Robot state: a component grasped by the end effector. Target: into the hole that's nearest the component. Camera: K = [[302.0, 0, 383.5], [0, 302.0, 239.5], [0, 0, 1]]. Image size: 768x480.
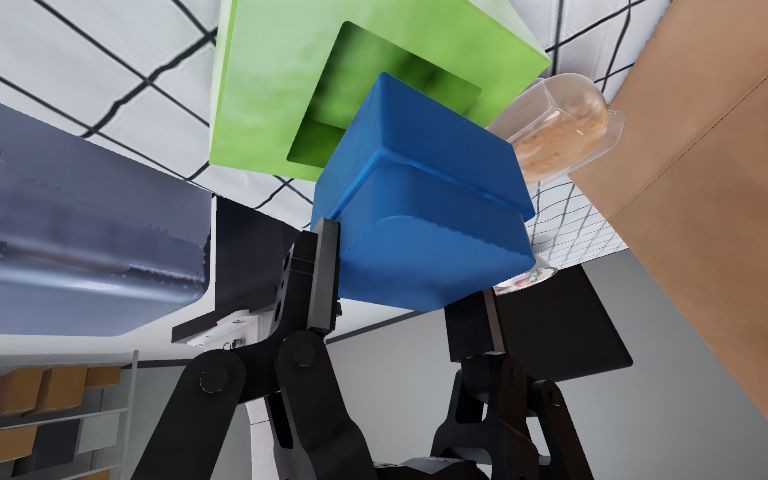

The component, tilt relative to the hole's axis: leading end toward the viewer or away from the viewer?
Away
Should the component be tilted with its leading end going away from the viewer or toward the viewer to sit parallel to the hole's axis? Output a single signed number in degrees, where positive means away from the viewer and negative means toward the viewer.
-8
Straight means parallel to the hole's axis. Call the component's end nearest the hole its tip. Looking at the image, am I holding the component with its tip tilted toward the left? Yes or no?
No
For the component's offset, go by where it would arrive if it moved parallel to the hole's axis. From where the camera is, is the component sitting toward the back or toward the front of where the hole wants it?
back
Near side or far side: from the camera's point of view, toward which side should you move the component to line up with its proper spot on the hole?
Near side
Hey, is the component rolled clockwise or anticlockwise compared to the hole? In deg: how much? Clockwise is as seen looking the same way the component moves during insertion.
0°
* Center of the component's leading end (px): (407, 164)
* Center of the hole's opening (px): (380, 126)
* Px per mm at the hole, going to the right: 2.3
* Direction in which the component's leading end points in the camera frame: [-0.02, -0.86, 0.51]
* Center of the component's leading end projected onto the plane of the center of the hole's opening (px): (398, 137)
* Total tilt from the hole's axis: 13°
